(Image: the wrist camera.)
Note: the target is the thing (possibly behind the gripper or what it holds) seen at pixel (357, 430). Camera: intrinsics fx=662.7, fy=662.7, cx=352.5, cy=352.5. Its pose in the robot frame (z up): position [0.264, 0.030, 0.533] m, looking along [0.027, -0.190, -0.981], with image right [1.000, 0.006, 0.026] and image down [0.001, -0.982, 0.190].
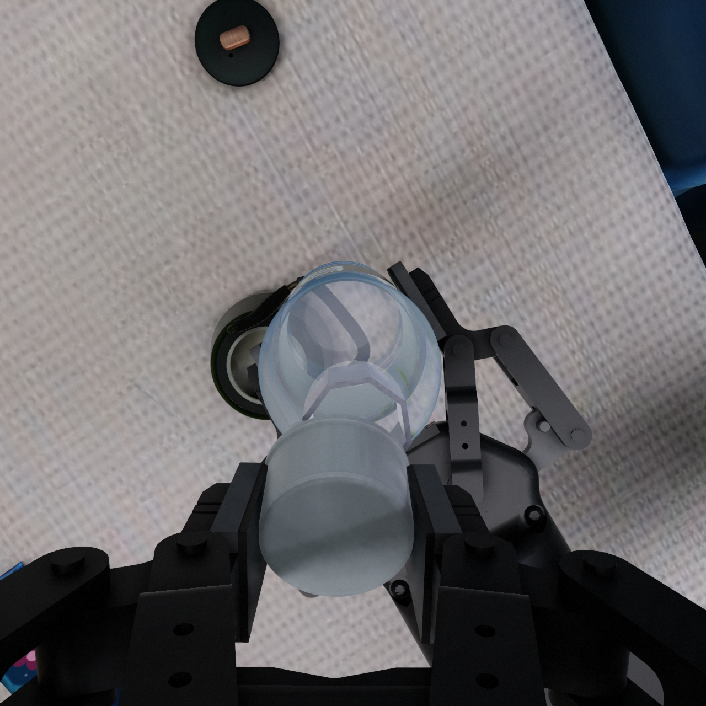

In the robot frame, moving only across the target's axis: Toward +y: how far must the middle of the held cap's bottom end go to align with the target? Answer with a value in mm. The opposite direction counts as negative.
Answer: 9

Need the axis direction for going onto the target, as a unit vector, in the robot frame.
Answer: [0.00, 0.00, -1.00]

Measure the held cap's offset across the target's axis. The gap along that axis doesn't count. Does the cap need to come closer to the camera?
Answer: Yes.

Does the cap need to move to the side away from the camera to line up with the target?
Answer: No

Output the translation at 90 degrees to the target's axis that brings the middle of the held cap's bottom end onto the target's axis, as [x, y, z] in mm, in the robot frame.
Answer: [4.9, 8.8, 0.0]

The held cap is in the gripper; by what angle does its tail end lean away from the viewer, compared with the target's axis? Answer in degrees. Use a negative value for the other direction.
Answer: 14

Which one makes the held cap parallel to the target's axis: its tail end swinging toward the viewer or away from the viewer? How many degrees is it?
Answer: 14° toward

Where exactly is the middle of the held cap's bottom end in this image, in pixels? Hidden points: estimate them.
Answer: (337, 477)

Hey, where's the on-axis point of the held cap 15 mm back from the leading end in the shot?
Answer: (336, 519)

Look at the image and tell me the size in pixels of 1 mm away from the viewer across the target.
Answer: 4.0

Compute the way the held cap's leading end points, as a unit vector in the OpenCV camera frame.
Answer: [-0.01, -0.43, 0.90]

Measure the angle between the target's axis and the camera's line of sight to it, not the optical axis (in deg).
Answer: 18

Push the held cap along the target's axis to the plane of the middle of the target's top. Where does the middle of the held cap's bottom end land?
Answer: (337, 465)

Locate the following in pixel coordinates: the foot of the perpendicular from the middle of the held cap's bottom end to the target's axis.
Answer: (358, 440)

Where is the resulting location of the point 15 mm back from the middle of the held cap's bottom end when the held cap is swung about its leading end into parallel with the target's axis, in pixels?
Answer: (337, 503)
